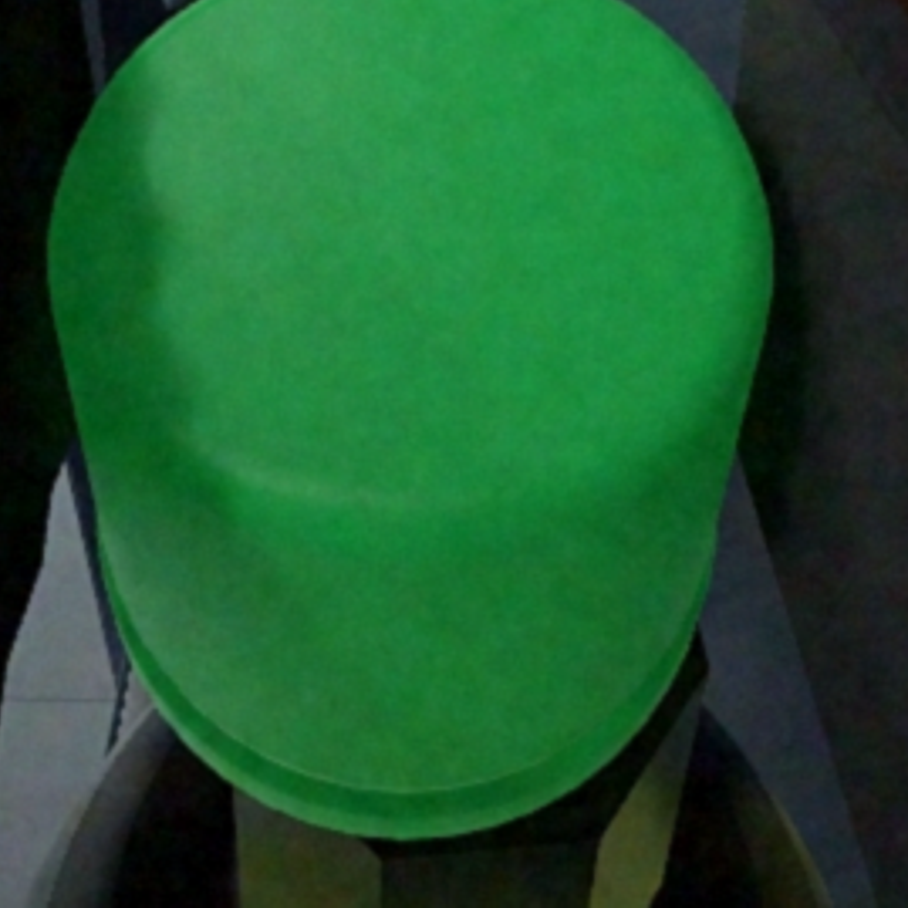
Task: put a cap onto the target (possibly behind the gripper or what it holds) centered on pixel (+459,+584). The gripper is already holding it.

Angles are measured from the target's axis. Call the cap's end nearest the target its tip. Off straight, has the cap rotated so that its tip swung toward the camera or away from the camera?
Away from the camera
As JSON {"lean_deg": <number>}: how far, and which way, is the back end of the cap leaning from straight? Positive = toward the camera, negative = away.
{"lean_deg": 9}
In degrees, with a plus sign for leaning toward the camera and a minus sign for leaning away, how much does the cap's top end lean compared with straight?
+9°
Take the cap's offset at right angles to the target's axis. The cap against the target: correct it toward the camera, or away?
toward the camera
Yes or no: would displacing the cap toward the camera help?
Yes
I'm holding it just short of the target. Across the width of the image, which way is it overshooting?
To the left.
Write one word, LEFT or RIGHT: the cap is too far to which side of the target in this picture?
LEFT
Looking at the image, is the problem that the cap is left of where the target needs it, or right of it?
It's left of it.
